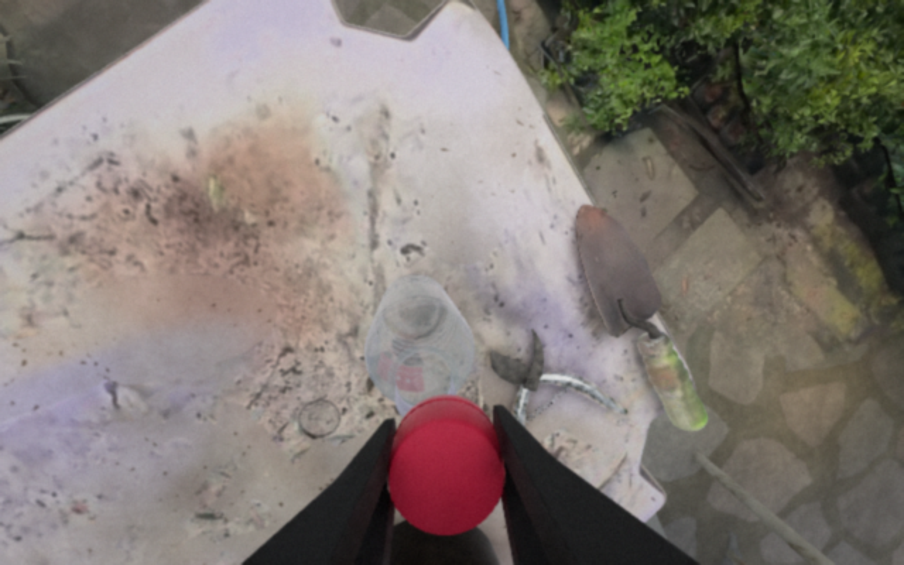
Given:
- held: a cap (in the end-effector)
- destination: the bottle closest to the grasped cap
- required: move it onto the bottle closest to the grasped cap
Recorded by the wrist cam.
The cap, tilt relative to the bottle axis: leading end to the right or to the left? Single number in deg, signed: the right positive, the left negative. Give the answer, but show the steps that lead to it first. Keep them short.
Leading end at (446, 445)
10 mm back along its center line: (446, 462)
If it were straight, that would be at (450, 466)
The difference has a component of 3.4 px to the left
At about 3.57 px/mm, that's 3.4 / 3.57 = 1.0 mm
Its tail end leans asin(1.0 / 10) = 6° that way, so its leading end points to the right
Answer: 6
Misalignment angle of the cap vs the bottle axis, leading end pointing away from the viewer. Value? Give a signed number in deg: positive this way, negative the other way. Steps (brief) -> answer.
If it were straight, the cap would be seen about 34° from end-on
It's seen about 27° from end-on
Its tail end leans 34 - 27 = 7° toward the viewer, so its leading end points away from the viewer
Answer: 7
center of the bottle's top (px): (425, 396)
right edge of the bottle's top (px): (456, 391)
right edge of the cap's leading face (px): (496, 437)
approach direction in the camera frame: [-0.13, -0.13, 0.98]
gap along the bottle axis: 33.9 mm
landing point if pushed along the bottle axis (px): (436, 395)
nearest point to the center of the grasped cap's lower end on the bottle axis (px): (431, 447)
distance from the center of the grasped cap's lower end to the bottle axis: 4.5 mm
